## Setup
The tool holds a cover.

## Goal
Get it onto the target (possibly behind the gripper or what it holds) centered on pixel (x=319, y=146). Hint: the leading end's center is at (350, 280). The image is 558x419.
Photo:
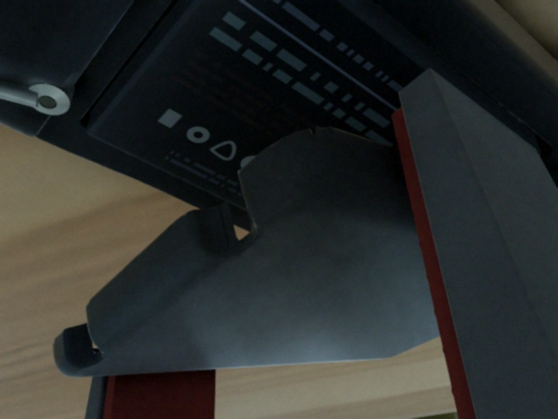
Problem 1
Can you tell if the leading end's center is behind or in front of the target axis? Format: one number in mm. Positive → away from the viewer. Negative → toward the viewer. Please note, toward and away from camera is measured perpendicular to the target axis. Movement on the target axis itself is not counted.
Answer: 10
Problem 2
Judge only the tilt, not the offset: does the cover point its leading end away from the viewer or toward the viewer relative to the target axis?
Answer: toward
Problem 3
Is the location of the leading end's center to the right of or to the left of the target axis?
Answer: right
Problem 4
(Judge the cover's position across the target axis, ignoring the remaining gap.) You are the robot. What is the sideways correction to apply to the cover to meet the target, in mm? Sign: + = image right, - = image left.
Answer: -4 mm
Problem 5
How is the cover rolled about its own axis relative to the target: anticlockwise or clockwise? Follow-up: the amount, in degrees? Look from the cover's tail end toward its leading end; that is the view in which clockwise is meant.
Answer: anticlockwise, 0.1°
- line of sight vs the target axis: 47.0°
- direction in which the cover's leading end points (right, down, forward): [-0.26, -0.86, 0.45]
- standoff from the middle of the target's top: 24 mm
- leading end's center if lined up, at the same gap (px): (326, 251)
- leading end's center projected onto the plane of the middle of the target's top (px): (341, 178)
